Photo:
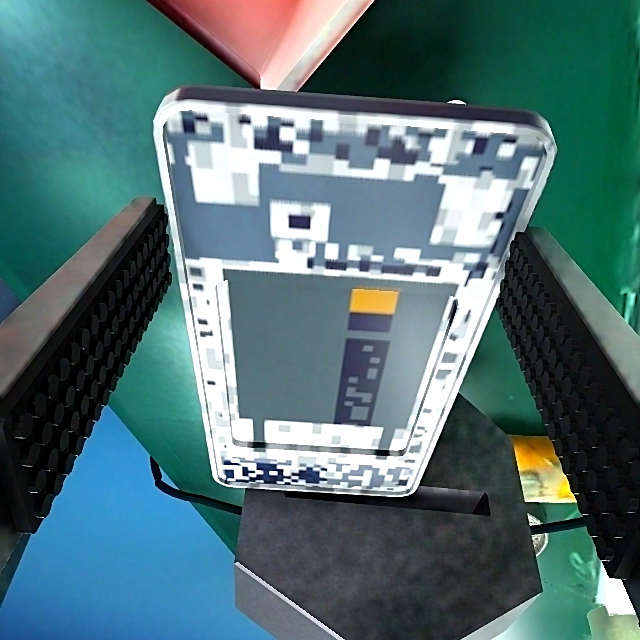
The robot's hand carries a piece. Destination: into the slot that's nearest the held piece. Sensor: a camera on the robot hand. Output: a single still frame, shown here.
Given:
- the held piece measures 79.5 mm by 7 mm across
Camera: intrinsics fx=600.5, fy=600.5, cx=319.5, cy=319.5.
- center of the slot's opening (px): (387, 494)
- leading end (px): (314, 484)
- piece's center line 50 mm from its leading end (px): (322, 419)
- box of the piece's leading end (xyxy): [225, 471, 404, 497]
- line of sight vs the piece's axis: 25 degrees
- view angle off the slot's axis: 30 degrees
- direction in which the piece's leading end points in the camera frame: [-0.06, 0.64, 0.76]
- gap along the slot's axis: 2 mm
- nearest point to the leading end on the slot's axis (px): (388, 492)
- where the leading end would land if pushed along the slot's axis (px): (314, 486)

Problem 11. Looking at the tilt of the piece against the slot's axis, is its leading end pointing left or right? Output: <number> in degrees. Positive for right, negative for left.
1

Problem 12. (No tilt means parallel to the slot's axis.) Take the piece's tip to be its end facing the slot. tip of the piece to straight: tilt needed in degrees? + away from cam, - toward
-4°

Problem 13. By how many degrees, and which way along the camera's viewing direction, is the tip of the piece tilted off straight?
4° away from the camera

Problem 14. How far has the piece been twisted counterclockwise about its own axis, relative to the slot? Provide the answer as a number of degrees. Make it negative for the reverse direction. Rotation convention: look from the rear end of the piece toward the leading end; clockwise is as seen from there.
1

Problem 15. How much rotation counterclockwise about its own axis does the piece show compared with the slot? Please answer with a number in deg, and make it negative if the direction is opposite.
1
